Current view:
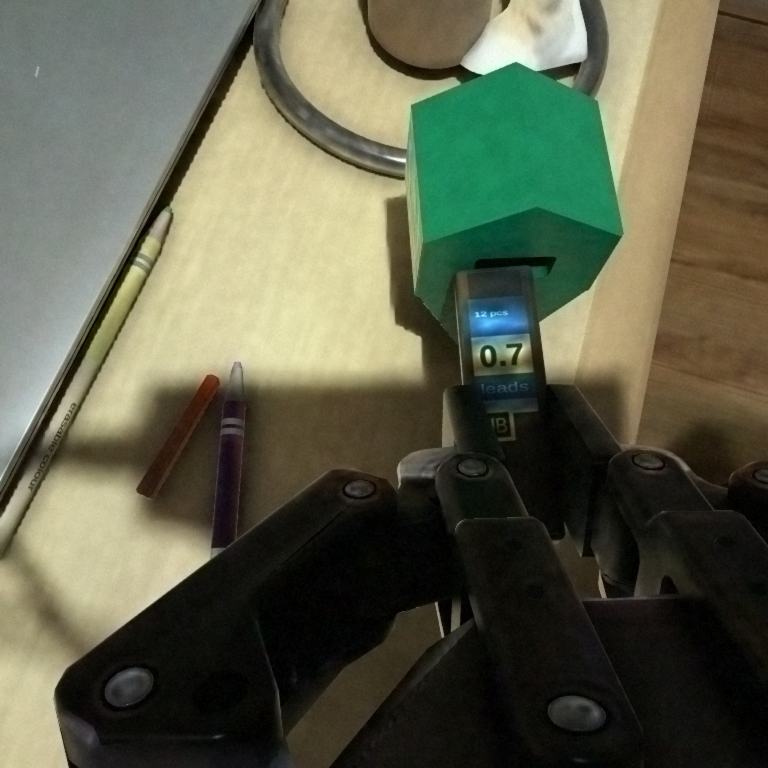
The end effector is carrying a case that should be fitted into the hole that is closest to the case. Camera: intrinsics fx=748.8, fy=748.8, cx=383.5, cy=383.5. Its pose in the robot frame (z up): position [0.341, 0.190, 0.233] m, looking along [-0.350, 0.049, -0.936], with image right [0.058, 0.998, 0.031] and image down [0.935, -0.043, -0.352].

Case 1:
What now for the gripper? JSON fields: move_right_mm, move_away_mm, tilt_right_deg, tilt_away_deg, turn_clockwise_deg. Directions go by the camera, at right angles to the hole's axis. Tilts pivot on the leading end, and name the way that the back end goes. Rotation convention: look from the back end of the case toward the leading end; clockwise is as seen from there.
{"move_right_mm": 5.2, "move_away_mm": -0.1, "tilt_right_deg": 1, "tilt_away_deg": 0, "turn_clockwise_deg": 7}
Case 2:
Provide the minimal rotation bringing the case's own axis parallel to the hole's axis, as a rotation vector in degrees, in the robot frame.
[0, -1, 1]
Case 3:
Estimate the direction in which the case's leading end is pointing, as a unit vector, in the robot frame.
[-1.00, 0.01, 0.01]
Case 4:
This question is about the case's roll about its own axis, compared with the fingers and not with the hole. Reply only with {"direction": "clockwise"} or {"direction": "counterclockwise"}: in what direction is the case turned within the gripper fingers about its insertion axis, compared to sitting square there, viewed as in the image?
{"direction": "counterclockwise"}
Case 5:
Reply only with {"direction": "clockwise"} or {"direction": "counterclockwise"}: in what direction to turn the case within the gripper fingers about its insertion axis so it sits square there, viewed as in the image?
{"direction": "clockwise"}
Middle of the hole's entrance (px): (512, 268)
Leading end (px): (492, 274)
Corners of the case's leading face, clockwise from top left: (453, 268), (532, 262), (528, 280), (453, 286)
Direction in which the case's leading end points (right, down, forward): [-0.04, -0.94, 0.34]
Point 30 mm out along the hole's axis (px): (528, 382)
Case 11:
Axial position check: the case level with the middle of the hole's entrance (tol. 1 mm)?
Yes
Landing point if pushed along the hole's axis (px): (491, 271)
